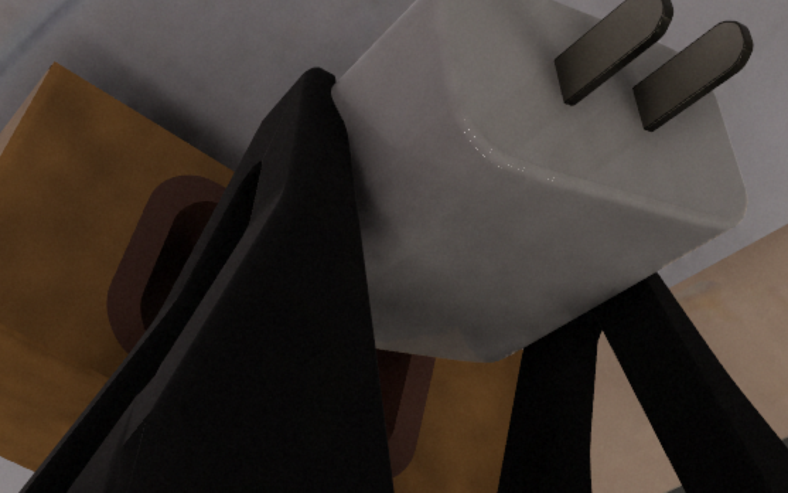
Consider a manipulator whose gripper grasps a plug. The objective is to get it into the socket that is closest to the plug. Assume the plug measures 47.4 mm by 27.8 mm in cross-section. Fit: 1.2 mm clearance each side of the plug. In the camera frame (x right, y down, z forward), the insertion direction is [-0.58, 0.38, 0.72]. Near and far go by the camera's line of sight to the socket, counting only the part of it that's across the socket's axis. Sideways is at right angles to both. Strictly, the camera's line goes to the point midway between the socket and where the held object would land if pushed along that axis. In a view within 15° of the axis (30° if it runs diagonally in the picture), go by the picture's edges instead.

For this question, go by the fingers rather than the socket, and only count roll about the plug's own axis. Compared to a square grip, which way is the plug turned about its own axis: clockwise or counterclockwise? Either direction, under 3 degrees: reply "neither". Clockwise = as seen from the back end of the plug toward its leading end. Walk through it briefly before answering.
Across its leading end, its midline runs from (368, 192) to (388, 355)
Square in the fingers, that would run from (385, 198) to (370, 350)
So it's rolled about 13° counterclockwise
So: counterclockwise

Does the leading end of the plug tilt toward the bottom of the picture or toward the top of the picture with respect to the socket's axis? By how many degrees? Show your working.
Leading end at (378, 270)
50 mm back along its center line: (613, 91)
If it were straight, that would be at (626, 124)
The difference has a component of 34.9 px toward the top of the picture
At about 8.58 px/mm, that's 34.9 / 8.58 = 4.1 mm
Its back end leans asin(4.1 / 50) = 5° that way, so its leading end points toward the bottom of the picture
So: 5 degrees down

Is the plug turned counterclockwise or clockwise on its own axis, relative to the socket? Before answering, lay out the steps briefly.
Across its leading end, its midline runs from (368, 192) to (388, 355)
Matched to the socket, that would run from (394, 202) to (360, 345)
So it's rolled about 20° counterclockwise
So: counterclockwise

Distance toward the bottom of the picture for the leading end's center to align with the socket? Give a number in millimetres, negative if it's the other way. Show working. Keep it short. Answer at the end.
Leading end at (378, 270), socket at (286, 327)
Gap along the axis ≈ 26.8 mm
Pushed straight in, it lands at (285, 324)
Its miss has a component of 2.9 px toward the top of the picture
Scale that way ≈ 5.99 px/mm
Offset = 2.9 / 5.99 = 0.5 mm
So: 0.5

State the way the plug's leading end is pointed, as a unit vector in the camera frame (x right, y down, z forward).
[-0.55, 0.46, 0.70]

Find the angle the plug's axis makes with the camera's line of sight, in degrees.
44
